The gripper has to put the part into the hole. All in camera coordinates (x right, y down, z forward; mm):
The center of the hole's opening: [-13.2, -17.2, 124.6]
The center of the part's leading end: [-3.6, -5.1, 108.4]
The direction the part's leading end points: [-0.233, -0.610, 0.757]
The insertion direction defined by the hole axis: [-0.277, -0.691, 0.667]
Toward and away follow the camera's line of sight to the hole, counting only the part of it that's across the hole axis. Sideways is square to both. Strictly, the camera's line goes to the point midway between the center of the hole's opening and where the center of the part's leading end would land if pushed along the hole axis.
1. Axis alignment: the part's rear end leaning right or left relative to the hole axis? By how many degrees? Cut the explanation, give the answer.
left, 1°
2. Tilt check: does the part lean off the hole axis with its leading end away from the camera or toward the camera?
away
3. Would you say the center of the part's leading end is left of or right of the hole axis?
right
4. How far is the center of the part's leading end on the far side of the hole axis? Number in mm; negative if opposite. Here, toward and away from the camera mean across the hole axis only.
-2.4
